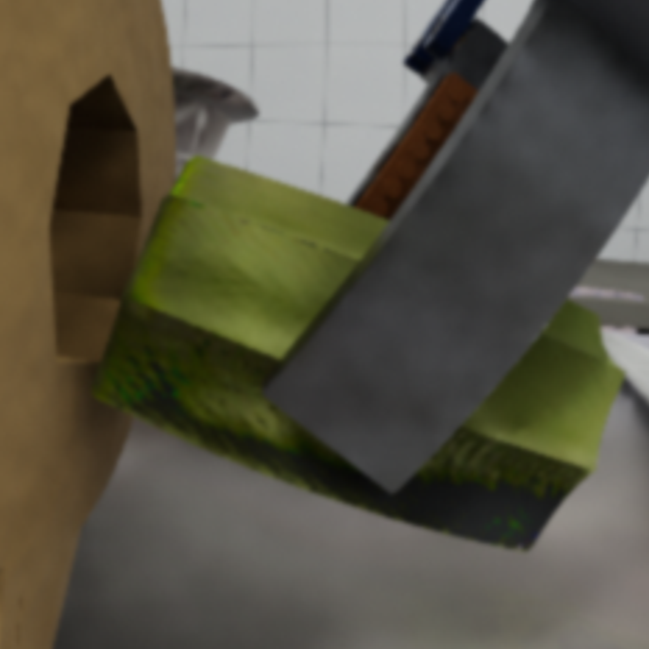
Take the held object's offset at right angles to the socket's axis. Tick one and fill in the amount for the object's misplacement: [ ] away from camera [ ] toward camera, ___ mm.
Away from camera, 5.3 mm
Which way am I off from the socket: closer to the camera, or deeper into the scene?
Deeper into the scene.
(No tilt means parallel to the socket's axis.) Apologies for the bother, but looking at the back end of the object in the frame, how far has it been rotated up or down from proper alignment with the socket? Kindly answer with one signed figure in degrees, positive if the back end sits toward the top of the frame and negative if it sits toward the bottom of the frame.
-16°
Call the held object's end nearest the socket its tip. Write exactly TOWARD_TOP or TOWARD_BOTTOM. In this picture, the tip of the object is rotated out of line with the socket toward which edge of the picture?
TOWARD_TOP
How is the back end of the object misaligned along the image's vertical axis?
Tilted down
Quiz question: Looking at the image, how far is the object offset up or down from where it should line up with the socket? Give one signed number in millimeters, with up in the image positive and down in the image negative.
-7.0 mm
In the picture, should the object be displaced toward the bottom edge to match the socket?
No
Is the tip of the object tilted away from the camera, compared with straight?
No
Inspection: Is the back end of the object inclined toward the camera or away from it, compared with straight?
The back end is inclined 7° away from the camera.
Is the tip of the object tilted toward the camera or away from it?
toward
